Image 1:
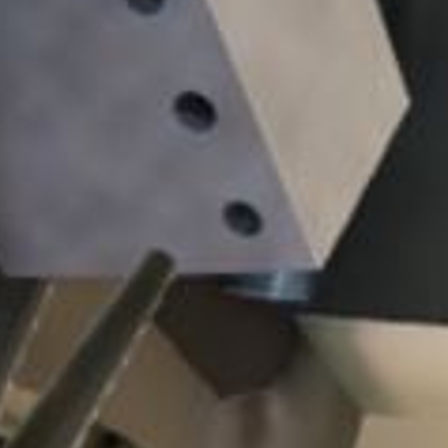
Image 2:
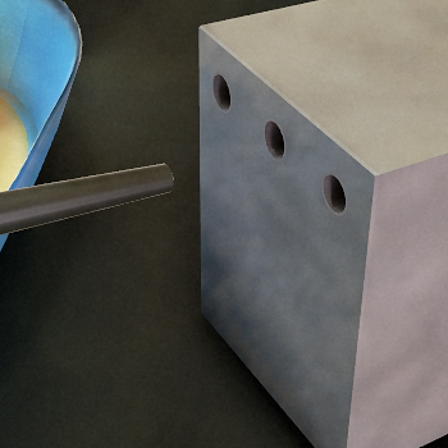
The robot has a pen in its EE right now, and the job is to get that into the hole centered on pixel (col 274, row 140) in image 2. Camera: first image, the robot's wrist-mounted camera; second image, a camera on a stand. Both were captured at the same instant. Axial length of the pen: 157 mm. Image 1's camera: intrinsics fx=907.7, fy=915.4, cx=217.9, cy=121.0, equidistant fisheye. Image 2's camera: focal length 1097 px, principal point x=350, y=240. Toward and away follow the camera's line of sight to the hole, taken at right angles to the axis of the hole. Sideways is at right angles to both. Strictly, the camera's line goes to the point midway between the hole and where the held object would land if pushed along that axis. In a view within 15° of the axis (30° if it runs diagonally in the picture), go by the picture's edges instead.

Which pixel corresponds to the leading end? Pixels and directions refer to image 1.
x=162, y=257
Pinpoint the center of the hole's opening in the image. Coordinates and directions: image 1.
x=194, y=112
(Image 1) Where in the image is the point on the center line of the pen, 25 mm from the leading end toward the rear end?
x=54, y=426
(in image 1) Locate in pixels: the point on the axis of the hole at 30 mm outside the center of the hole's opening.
x=62, y=262
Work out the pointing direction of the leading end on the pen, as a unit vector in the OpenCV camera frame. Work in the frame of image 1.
[0.35, -0.51, 0.79]
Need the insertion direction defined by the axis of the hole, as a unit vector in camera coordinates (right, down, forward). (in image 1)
[0.43, -0.51, 0.74]
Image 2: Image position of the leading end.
x=173, y=176
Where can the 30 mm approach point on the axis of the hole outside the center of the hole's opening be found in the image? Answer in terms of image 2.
x=87, y=192
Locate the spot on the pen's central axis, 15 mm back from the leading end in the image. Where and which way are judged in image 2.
x=68, y=198
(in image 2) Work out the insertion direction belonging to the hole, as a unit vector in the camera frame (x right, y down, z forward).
[0.82, -0.29, 0.49]
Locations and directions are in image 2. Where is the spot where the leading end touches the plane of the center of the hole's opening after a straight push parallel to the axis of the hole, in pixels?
x=299, y=140
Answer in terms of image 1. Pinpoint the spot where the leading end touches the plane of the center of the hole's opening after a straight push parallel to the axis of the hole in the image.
x=239, y=156
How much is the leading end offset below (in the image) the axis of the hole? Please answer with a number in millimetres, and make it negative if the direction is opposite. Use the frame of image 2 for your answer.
1.1
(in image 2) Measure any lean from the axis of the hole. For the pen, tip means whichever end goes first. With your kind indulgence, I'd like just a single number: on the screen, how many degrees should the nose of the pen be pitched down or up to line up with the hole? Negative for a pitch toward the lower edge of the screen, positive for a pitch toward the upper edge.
+4°
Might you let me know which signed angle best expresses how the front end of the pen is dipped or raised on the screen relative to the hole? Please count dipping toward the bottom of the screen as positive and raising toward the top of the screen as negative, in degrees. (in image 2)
+4°
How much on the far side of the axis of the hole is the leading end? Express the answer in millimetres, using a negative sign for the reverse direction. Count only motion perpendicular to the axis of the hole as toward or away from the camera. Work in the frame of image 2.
-7.7
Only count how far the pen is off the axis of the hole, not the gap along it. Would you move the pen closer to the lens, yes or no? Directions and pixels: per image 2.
No
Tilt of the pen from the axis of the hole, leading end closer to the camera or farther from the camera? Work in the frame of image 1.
Farther
